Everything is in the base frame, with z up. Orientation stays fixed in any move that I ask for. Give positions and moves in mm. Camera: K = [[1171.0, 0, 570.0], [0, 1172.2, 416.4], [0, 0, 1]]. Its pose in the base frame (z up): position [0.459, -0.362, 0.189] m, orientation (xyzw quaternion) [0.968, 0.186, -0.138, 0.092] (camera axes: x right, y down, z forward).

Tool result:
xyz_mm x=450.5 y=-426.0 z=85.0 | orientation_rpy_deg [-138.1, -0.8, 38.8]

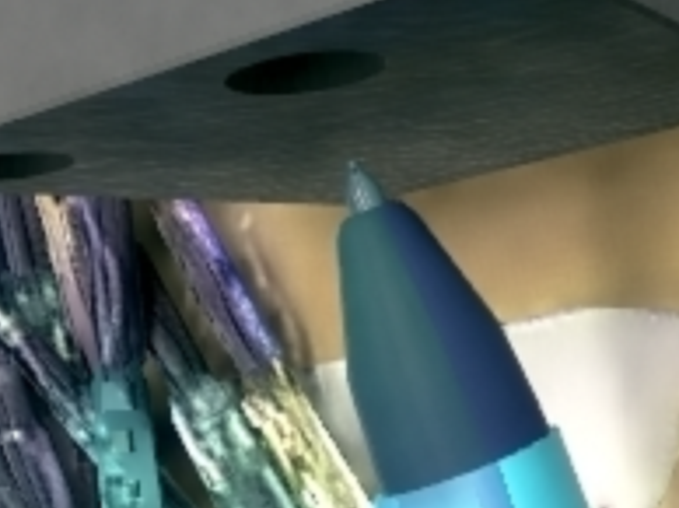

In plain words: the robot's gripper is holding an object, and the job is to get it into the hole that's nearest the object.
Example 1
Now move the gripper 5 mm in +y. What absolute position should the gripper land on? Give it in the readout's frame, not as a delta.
x=450.5 y=-421.0 z=85.0
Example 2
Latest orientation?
[-138.1, -0.8, 38.8]
